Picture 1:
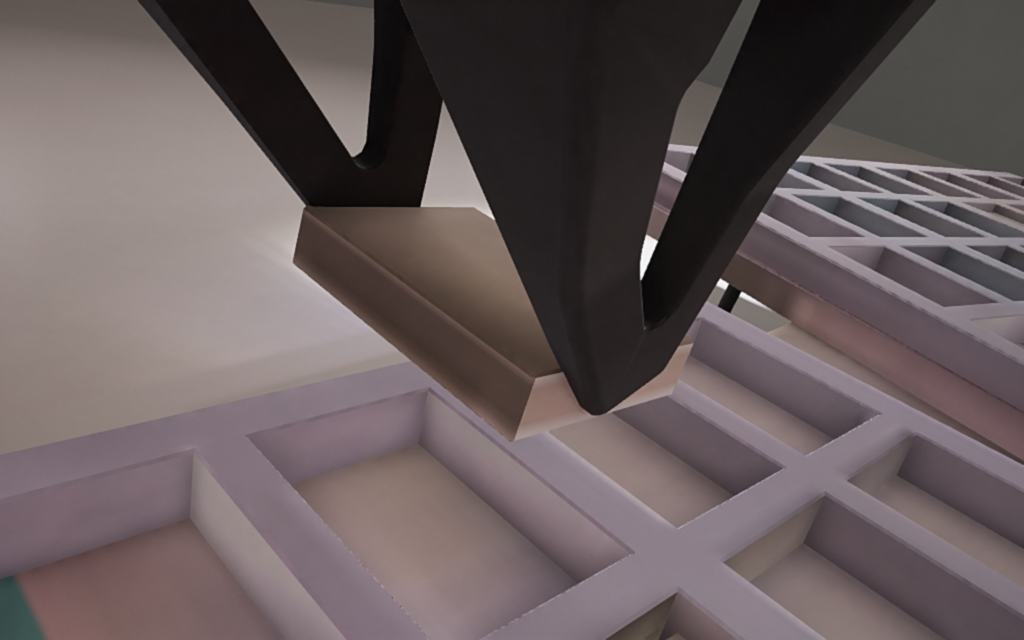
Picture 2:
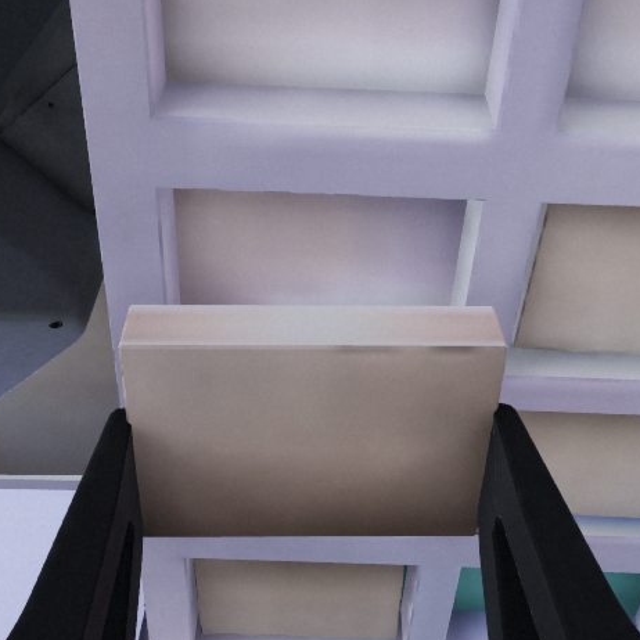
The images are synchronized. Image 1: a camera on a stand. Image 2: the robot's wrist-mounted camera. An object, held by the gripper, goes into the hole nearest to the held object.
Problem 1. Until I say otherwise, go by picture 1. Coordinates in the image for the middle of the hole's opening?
(436, 493)
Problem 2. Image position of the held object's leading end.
(479, 328)
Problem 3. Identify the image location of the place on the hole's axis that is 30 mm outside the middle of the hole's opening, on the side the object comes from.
(469, 341)
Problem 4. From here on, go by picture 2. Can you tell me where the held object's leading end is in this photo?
(310, 403)
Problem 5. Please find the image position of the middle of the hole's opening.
(316, 288)
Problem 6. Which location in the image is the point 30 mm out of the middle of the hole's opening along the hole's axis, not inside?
(314, 406)
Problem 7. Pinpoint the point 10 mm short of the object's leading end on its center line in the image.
(311, 450)
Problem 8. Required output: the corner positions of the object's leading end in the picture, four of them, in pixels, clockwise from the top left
(129, 303), (494, 304), (465, 489), (149, 489)
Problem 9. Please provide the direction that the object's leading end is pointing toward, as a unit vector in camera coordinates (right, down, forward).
[-0.02, -0.51, 0.86]
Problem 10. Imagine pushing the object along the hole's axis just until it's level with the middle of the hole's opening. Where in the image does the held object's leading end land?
(314, 277)
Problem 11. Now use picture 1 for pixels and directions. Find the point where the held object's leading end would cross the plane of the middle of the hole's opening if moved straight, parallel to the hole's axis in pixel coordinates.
(444, 487)
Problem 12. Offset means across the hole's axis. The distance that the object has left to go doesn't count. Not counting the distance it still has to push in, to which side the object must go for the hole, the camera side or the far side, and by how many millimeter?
To the camera side, 2.1 mm.
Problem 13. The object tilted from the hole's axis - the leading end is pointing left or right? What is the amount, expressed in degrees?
4 degrees left
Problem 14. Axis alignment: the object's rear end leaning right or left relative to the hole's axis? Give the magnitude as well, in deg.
4 degrees right
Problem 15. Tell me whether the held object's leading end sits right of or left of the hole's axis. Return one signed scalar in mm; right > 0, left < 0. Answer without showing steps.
1.2
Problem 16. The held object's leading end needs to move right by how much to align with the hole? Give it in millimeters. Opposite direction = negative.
-1.2
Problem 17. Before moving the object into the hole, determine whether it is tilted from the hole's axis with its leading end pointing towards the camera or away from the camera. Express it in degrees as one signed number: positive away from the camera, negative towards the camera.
-2
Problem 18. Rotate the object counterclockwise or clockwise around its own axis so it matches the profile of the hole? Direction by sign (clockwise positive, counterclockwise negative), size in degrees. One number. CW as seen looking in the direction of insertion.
1
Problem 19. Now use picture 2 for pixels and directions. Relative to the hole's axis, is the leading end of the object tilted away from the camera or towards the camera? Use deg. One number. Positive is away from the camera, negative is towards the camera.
4
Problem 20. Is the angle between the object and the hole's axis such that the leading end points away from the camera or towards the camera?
away
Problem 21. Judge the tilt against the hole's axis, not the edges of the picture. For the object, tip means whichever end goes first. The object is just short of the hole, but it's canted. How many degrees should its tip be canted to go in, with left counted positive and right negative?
-2°
